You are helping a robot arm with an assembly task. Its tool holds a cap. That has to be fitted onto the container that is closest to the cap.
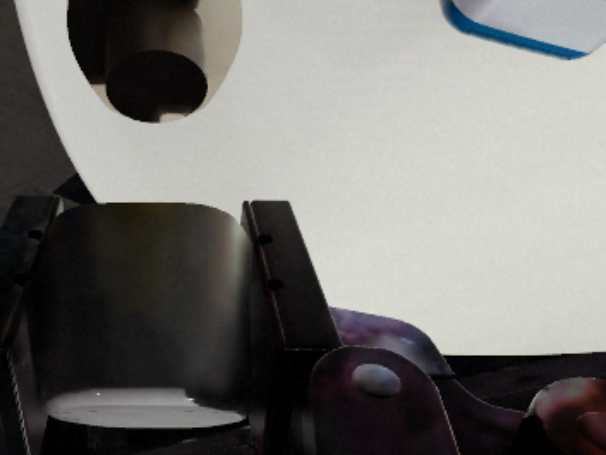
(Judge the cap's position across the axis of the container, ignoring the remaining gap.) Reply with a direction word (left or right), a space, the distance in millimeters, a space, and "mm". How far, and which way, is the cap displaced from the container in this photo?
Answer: left 1.6 mm
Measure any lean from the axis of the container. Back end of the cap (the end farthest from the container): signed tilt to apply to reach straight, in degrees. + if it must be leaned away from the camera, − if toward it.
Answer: -7°
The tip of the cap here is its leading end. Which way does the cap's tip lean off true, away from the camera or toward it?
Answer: Toward
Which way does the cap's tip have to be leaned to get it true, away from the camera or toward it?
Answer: Away
